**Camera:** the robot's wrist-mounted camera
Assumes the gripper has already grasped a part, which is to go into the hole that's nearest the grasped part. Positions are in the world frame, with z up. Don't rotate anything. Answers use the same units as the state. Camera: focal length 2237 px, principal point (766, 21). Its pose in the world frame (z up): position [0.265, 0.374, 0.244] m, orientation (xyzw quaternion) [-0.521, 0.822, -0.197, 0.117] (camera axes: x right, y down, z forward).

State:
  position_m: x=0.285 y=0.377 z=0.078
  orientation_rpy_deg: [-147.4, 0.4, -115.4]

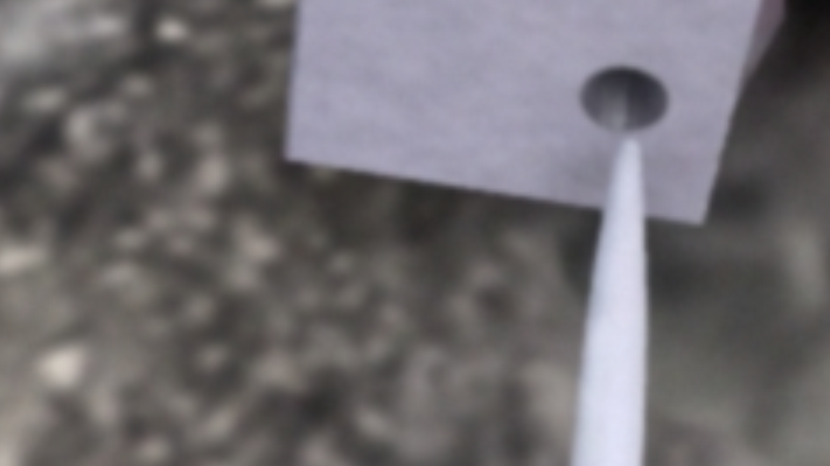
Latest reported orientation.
[-147.4, 0.4, -115.4]
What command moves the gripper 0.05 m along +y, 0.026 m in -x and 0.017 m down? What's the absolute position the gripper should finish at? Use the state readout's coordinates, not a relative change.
x=0.259 y=0.427 z=0.061
